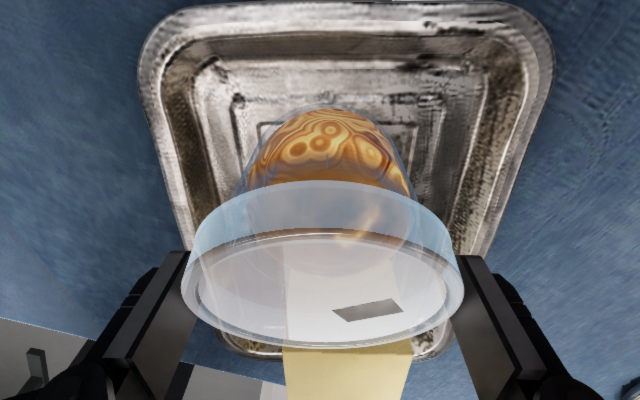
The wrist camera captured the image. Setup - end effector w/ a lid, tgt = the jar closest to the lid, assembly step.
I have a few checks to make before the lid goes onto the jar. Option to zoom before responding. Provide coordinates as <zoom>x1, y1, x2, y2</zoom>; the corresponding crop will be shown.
<zoom>100, 10, 460, 370</zoom>
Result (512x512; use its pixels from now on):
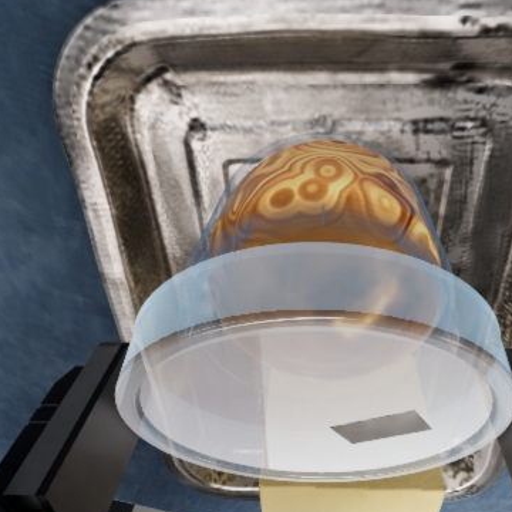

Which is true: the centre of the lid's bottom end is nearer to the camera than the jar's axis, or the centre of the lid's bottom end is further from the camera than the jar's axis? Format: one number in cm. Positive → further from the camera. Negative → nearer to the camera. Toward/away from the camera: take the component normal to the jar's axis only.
-0.91

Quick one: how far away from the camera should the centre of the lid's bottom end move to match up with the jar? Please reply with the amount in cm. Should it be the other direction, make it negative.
0.91

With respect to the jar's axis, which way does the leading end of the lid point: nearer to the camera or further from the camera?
nearer

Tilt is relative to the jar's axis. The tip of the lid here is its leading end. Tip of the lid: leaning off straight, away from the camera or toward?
Toward

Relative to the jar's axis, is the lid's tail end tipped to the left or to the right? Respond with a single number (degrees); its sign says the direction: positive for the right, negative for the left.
1

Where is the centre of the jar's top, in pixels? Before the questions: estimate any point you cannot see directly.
(318, 343)

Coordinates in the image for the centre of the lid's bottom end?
(316, 365)

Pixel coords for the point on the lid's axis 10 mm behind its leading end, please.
(315, 405)

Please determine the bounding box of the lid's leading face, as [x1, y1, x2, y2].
[133, 242, 499, 431]

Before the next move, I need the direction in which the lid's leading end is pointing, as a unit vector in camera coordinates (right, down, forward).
[0.01, -0.75, 0.66]

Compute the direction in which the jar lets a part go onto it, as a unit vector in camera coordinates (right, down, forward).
[0.03, -0.56, 0.83]

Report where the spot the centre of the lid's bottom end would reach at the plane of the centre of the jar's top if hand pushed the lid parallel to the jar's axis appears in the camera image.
(317, 318)

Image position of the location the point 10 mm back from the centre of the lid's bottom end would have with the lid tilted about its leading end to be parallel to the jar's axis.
(315, 399)
